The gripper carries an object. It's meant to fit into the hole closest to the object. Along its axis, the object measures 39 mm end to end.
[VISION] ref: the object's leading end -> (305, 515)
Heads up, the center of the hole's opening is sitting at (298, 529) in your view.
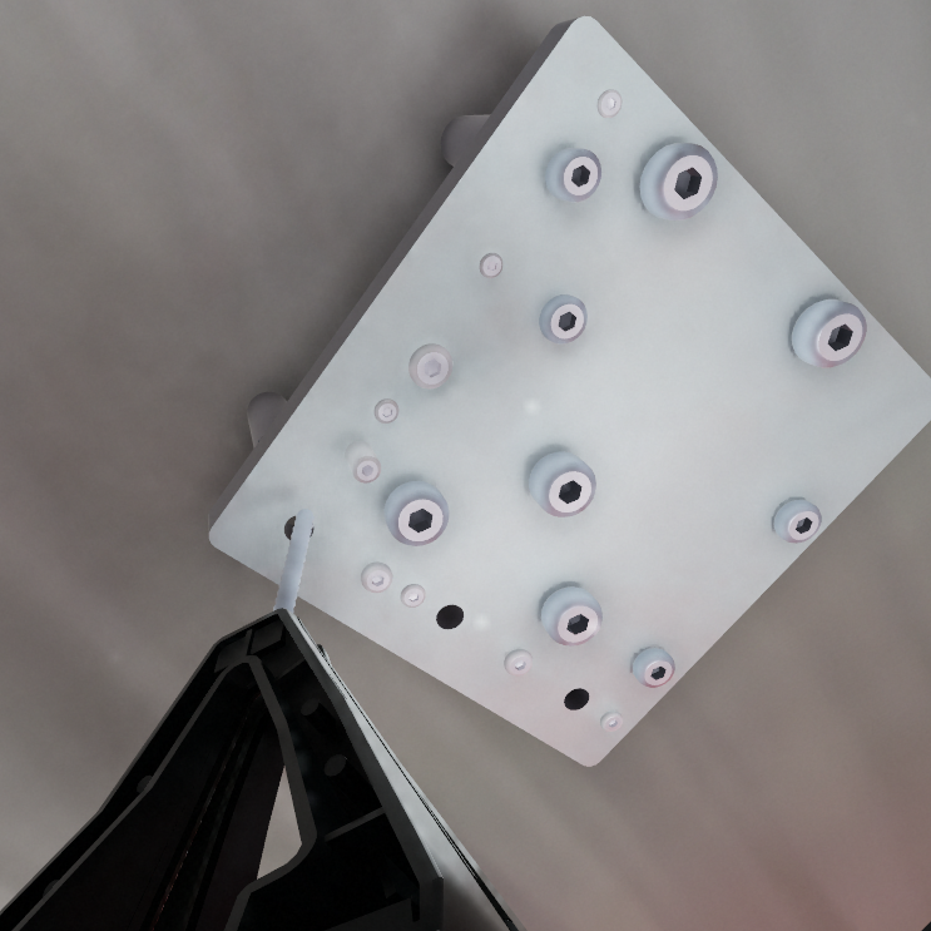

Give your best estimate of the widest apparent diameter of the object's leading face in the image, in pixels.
19
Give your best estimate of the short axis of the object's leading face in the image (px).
14
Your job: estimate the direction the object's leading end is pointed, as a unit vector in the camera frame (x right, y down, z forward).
[0.12, -0.67, 0.74]
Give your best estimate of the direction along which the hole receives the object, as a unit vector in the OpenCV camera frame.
[-0.16, -0.44, 0.88]
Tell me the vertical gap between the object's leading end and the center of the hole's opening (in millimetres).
8.3
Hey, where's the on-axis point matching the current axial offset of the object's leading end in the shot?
(303, 546)
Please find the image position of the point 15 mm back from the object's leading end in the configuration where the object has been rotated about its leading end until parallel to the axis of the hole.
(316, 549)
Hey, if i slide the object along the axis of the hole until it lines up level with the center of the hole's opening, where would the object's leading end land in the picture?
(300, 498)
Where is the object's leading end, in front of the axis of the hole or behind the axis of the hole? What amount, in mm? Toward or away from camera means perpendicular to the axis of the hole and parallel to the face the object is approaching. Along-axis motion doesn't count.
6.2 mm in front
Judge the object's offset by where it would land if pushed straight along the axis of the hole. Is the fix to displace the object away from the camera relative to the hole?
Yes
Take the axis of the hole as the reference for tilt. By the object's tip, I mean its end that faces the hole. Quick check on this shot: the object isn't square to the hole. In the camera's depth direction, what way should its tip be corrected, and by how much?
Away from the camera, 12°
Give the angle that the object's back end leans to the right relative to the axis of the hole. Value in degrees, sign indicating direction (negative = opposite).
-19
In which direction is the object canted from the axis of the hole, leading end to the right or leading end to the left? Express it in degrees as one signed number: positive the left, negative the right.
-19
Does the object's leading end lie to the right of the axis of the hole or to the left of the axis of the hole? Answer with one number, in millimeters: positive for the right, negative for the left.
2.0
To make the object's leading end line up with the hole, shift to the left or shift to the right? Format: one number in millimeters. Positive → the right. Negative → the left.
-2.0
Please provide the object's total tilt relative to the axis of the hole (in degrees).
22
